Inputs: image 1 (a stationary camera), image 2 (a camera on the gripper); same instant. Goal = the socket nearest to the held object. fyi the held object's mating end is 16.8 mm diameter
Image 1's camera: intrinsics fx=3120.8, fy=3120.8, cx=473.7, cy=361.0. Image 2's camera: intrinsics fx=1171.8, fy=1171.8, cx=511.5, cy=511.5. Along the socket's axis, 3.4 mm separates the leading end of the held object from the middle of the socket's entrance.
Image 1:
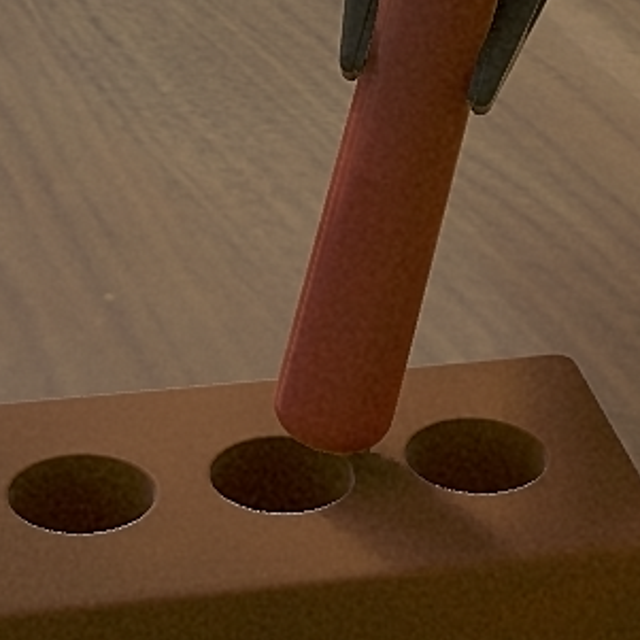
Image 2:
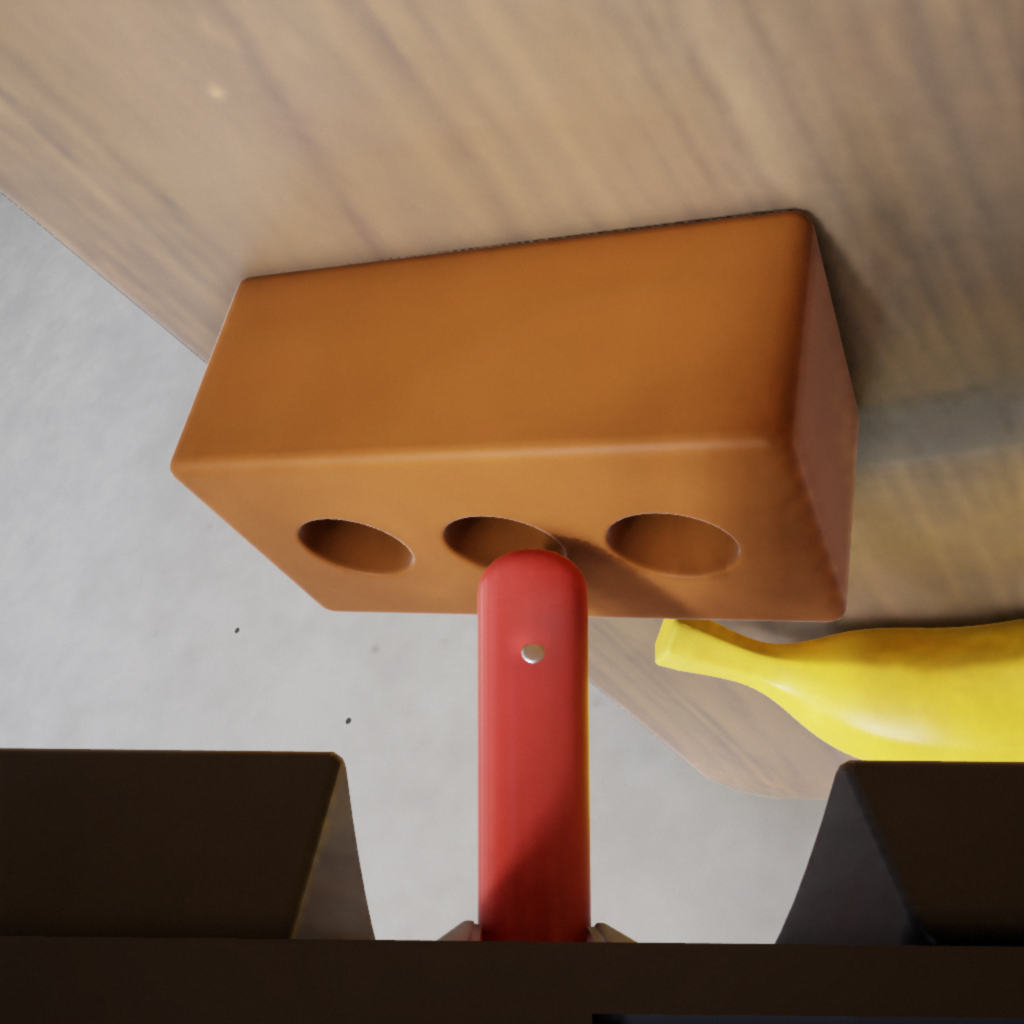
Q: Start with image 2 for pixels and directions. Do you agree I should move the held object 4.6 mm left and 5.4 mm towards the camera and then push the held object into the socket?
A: Not yet. That move goes the wrong way. Swing the held object's back end 10° left, pivoting on its leading end. Shift the held object 4.6 mm left and 5.4 mm away from the camera. Then guide it straight in.
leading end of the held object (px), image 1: (325, 439)
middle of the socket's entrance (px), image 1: (282, 474)
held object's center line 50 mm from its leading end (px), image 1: (405, 126)
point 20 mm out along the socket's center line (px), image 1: (286, 349)
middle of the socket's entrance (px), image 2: (504, 547)
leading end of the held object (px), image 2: (532, 557)
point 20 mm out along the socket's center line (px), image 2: (480, 663)
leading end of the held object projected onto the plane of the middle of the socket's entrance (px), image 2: (536, 538)
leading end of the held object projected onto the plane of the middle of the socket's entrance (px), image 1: (324, 459)
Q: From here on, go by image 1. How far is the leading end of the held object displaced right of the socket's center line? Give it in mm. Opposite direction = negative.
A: 5.8
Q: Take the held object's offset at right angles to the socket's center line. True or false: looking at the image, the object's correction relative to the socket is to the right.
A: False
